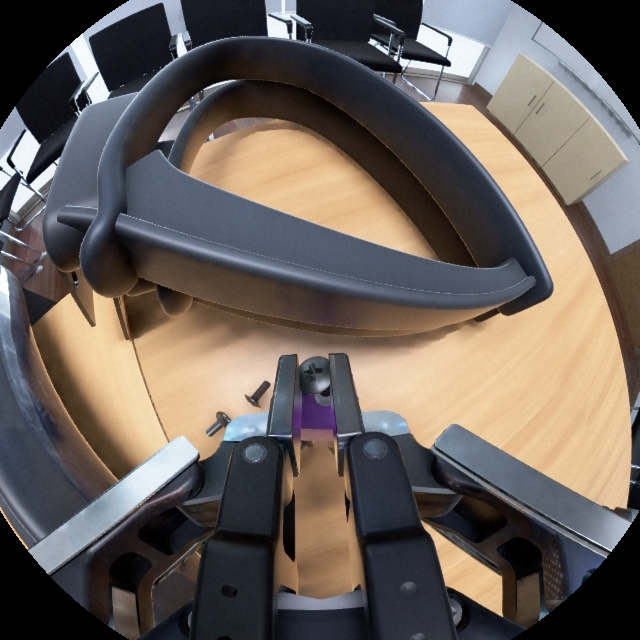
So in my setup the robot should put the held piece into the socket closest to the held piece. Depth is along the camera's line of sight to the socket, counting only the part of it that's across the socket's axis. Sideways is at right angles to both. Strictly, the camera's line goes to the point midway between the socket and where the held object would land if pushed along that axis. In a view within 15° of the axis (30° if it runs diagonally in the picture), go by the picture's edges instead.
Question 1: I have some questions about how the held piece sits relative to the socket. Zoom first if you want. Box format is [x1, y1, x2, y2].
[290, 350, 390, 450]
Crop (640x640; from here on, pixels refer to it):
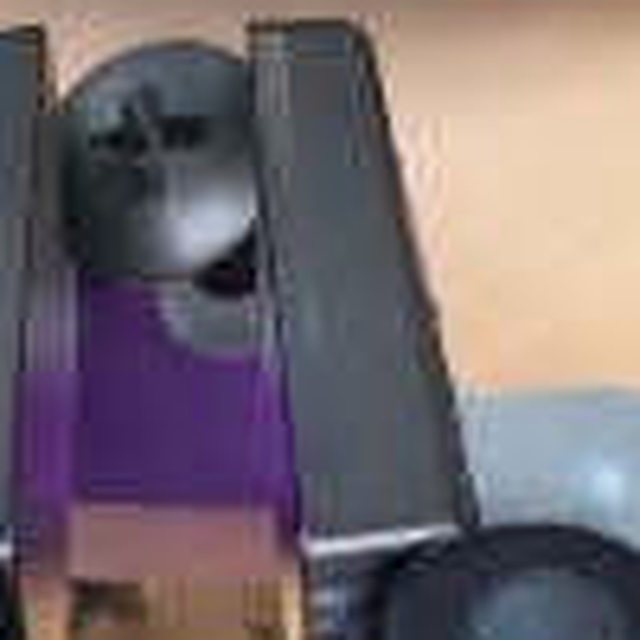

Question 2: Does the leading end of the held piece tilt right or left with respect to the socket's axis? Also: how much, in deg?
Right, 6 degrees

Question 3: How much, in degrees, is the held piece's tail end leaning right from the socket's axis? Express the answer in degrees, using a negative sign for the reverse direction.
-6
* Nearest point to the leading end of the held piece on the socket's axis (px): (180, 183)
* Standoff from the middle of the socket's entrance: 1.8 cm
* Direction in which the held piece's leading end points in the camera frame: [0.31, 0.58, 0.75]
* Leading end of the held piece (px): (240, 261)
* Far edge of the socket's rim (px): (203, 226)
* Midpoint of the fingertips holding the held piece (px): (159, 160)
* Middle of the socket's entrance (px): (232, 283)
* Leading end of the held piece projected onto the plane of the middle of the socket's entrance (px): (286, 353)

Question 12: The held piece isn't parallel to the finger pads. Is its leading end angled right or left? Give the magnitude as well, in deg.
Right, 17 degrees

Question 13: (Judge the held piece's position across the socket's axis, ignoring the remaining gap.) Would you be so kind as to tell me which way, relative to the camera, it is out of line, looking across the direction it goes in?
Toward the camera
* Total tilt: 6 degrees
